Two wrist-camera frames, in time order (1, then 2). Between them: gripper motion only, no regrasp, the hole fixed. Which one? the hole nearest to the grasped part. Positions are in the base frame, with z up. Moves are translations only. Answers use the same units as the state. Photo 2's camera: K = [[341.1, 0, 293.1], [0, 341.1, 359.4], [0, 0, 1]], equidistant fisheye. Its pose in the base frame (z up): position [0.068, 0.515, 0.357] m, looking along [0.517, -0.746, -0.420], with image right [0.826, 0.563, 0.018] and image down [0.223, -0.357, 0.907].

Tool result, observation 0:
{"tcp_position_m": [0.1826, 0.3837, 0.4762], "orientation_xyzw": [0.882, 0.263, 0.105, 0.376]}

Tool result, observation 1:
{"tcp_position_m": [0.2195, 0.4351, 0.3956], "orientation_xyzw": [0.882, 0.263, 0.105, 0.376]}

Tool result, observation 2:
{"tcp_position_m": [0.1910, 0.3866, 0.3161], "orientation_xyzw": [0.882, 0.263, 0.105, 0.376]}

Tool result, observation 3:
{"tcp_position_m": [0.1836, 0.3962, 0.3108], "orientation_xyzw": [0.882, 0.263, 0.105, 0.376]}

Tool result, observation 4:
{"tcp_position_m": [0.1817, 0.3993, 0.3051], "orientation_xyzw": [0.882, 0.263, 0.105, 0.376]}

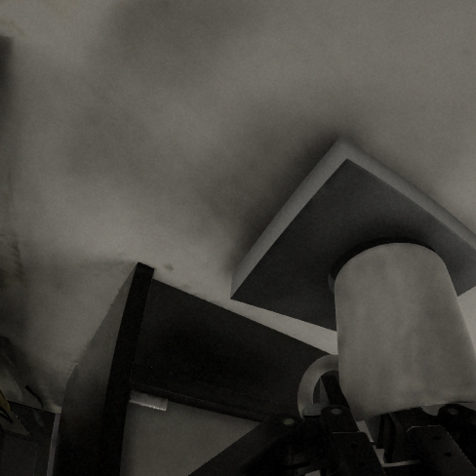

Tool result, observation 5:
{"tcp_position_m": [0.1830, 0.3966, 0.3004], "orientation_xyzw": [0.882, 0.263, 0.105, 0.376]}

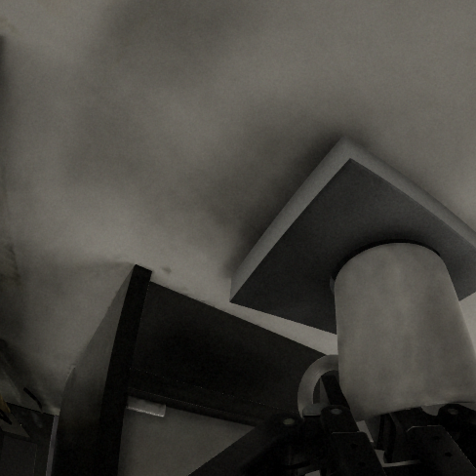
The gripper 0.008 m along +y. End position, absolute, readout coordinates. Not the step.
[0.1830, 0.4046, 0.3004]
